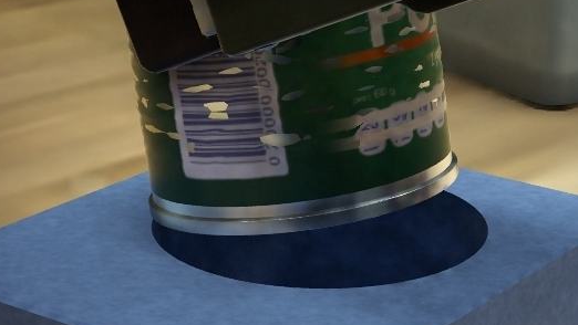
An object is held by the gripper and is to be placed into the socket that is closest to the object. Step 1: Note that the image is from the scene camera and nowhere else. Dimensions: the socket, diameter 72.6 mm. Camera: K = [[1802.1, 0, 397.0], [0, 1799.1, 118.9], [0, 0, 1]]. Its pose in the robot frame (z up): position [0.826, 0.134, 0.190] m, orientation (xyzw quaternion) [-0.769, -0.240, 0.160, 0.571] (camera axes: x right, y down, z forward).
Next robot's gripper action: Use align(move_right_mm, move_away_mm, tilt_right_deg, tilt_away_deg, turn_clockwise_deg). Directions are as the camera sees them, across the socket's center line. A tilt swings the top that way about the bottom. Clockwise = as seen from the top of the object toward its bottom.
align(3.5, -3.5, 8, -5, 0)

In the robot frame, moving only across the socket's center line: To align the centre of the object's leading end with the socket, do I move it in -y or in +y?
-y

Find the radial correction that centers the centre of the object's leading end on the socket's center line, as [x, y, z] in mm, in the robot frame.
[4.8, -0.8, 0.0]

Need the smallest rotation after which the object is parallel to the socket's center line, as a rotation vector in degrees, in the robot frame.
[0, 10, 0]

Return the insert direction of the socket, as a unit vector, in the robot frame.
[0.00, 0.00, -1.00]
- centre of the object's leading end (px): [305, 189]
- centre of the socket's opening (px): [320, 223]
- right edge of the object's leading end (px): [458, 170]
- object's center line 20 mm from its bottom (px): [292, 100]
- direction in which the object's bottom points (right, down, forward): [0.12, 0.97, 0.21]
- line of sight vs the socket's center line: 69°
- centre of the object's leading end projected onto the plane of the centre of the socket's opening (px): [304, 217]
